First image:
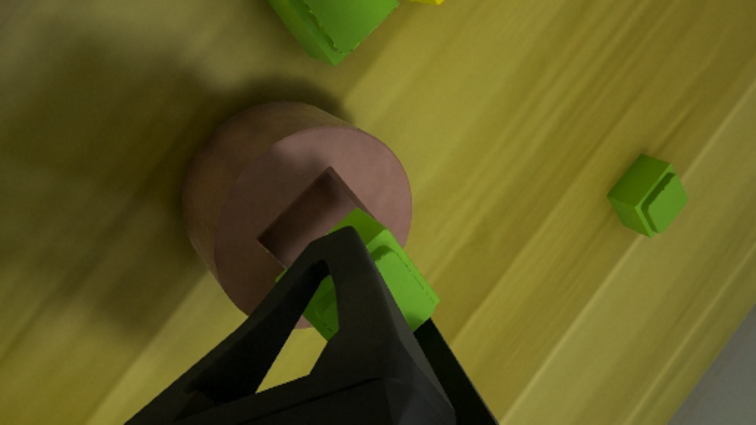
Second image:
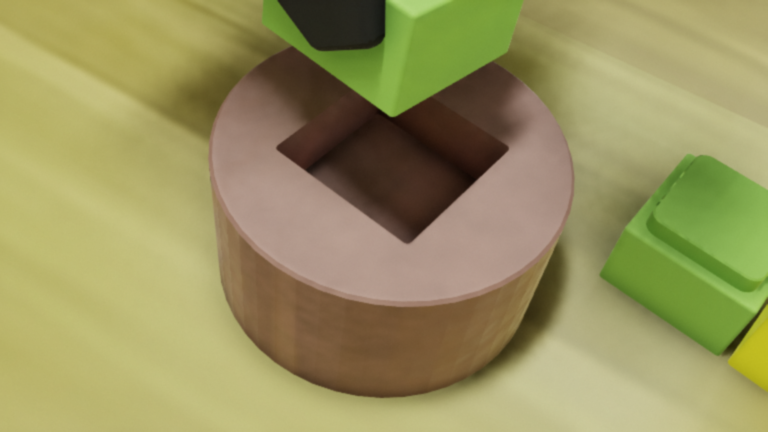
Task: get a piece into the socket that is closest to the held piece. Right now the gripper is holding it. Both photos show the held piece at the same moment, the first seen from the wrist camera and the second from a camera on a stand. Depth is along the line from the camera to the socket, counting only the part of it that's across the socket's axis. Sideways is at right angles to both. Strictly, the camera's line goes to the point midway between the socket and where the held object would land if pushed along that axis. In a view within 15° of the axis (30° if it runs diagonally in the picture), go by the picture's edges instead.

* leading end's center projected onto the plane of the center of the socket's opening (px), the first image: (310, 244)
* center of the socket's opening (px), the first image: (322, 233)
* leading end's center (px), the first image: (345, 277)
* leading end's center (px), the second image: (386, 38)
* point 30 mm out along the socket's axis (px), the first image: (367, 272)
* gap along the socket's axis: 25 mm
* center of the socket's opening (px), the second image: (394, 148)
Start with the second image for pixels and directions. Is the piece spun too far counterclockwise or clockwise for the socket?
Clockwise
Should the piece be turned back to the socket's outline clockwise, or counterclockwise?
counterclockwise
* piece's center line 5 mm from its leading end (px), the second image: (391, 14)
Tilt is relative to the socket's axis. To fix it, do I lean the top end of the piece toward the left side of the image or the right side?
Left side
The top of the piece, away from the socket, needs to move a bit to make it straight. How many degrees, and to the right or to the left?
3° to the left
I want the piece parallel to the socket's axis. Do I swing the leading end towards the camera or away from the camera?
away
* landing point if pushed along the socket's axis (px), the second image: (374, 133)
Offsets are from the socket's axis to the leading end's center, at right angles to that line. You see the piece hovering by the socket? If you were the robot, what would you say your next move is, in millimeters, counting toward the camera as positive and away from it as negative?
+3 mm
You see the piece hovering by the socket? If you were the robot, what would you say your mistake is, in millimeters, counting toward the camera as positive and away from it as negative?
-3 mm
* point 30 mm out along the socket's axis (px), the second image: (414, 29)
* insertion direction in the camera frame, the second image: [-0.10, 0.61, 0.79]
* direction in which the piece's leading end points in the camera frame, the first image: [-0.44, -0.30, 0.85]
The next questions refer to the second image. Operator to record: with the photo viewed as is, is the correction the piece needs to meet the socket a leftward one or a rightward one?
Rightward
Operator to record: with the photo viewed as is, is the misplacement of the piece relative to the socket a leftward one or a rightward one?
Leftward
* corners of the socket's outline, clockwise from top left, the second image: (274, 147), (384, 66), (511, 148), (407, 245)
